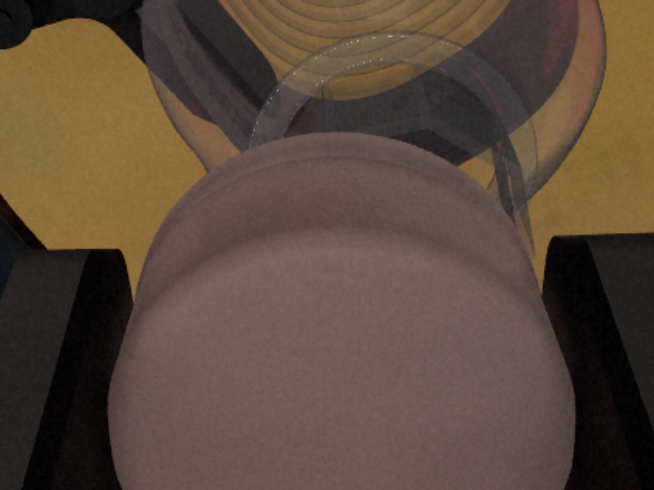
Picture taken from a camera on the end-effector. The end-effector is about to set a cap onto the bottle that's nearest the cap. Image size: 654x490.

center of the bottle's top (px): [401, 238]
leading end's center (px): [335, 313]
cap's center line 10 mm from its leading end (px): [336, 386]
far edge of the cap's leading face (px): [351, 472]
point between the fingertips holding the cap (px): [336, 394]
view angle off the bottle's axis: 29 degrees
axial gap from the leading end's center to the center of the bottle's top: 18.5 mm
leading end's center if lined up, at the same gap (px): [417, 349]
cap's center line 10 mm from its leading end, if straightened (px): [337, 390]
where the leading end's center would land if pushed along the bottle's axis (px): [332, 208]

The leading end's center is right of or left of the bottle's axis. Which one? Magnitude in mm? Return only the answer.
6.4 mm left

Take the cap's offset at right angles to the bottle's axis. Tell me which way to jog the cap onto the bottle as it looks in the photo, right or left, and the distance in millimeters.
Right, 6.4 millimeters

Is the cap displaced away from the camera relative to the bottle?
No

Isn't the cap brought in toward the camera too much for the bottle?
Yes

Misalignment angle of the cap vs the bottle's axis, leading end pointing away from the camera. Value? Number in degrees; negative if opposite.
+2
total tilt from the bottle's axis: 2 degrees
